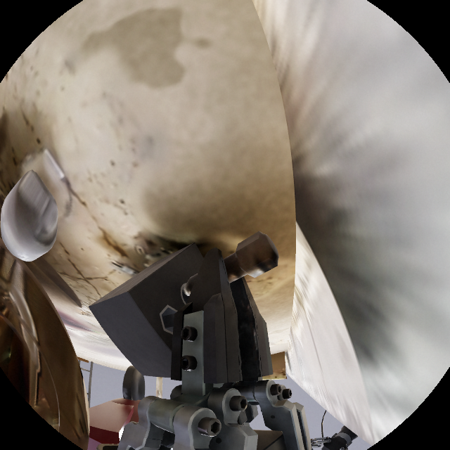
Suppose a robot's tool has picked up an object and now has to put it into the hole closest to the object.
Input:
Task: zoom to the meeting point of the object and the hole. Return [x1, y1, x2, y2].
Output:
[140, 230, 270, 360]
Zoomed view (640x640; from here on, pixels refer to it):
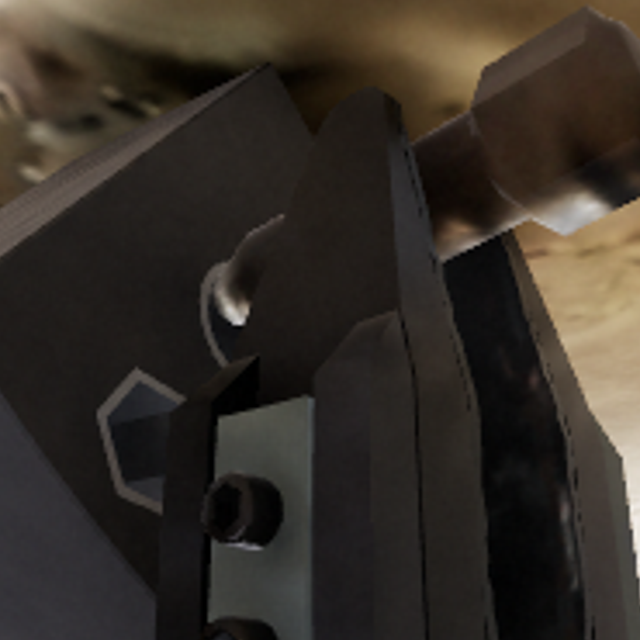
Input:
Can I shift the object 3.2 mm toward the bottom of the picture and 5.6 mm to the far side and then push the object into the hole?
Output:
No. Swing the object's rear end 5° toward the bottom of the picture and 5° to the far side, pivoting on its leading end. Then make that move, and guide it straight in.
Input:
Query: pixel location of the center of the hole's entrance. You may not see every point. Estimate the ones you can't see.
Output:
(245, 325)
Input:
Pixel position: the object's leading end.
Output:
(229, 302)
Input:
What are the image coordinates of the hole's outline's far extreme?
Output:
(274, 315)
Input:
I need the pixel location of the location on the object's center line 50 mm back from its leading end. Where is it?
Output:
(614, 99)
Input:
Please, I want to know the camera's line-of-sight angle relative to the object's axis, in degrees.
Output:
50°
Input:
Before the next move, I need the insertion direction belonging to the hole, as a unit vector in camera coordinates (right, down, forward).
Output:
[-0.86, 0.44, 0.28]
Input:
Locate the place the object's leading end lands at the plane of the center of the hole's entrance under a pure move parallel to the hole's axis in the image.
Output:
(210, 309)
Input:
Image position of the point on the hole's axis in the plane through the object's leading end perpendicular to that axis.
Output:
(264, 319)
